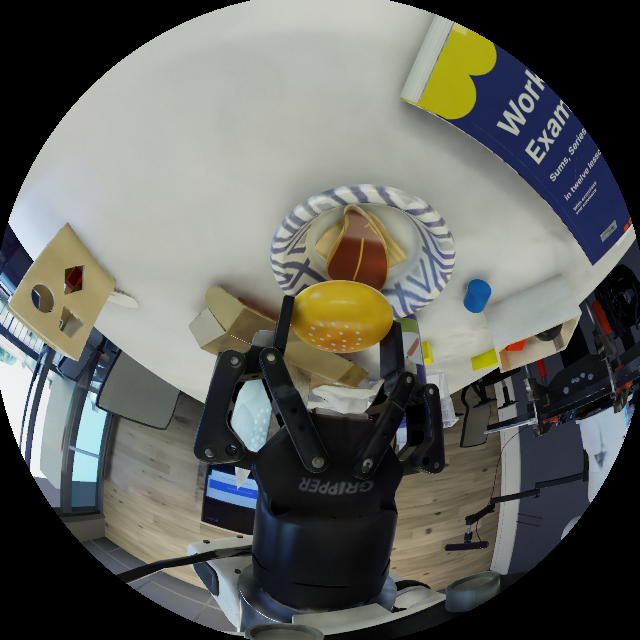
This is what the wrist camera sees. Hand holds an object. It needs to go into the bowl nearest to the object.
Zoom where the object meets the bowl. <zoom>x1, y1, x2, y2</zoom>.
<zoom>220, 110, 550, 440</zoom>
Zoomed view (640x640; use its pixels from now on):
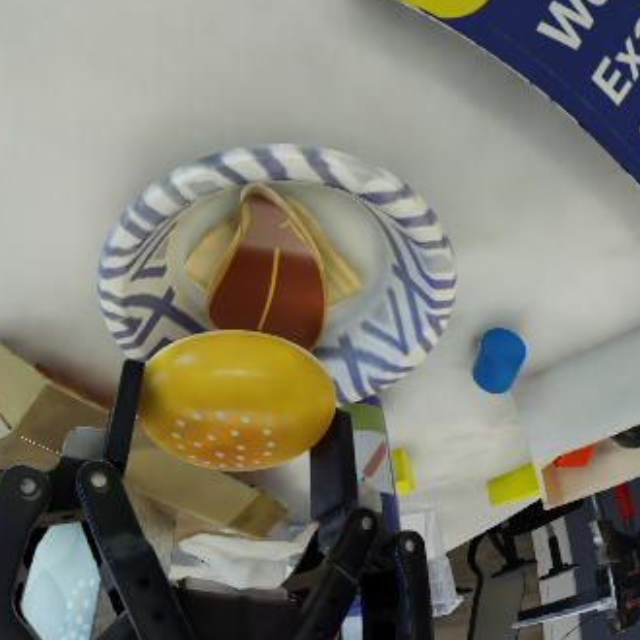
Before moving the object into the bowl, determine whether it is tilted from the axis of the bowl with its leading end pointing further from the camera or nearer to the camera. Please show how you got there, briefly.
If it were straight, the object would be seen about 56° from end-on
It's seen about 54° from end-on
Its rear end leans 56 - 54 = 2° nearer to the camera, so its leading end points further from the camera
=> further
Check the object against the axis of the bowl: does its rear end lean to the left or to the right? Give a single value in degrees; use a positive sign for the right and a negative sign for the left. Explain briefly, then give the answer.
Leading end at (234, 396)
20 mm back along its center line: (233, 444)
If it were straight, that would be at (232, 445)
The difference has a component of 0.6 px to the right
At about 2.96 px/mm, that's 0.6 / 2.96 = 0.2 mm
Its rear end leans asin(0.2 / 20) = 1° that way, so its leading end points to the left
=> 1
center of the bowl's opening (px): (278, 321)
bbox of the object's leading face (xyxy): [138, 327, 331, 444]
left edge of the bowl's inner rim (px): (124, 325)
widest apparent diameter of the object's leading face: 193 px
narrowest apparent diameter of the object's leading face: 117 px
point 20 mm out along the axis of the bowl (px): (280, 359)
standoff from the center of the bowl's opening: 37.0 mm
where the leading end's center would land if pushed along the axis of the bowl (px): (236, 321)
